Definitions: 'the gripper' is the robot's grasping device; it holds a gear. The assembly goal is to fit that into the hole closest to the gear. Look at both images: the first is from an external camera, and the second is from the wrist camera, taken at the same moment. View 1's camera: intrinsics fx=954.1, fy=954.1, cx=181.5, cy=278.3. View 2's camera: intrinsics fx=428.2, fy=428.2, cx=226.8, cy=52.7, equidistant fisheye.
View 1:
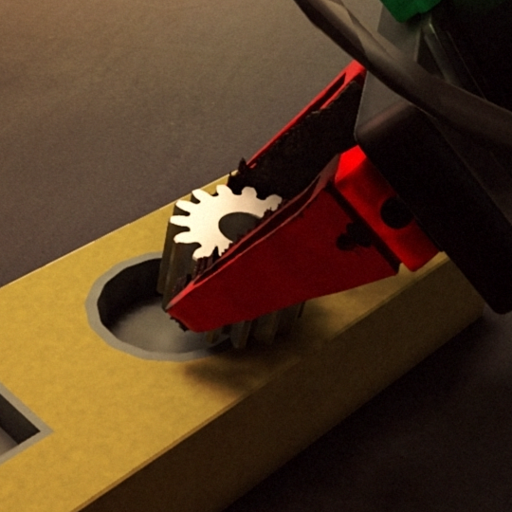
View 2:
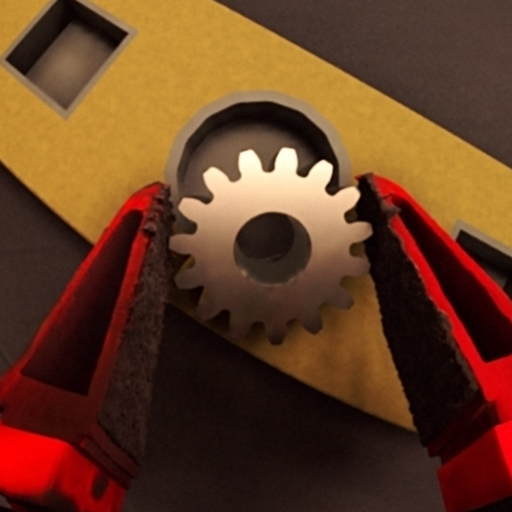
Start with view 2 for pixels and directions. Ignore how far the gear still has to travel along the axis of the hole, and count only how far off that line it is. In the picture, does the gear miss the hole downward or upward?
It misses downward in the picture.
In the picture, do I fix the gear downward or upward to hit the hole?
Fix it upward in the picture.
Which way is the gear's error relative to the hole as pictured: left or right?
Right
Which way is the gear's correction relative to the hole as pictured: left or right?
Left
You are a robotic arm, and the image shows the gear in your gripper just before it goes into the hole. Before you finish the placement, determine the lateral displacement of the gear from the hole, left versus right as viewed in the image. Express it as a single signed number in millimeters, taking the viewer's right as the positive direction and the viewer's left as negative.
+1.3 mm
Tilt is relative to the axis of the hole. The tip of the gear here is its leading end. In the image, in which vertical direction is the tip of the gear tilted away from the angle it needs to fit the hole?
Up
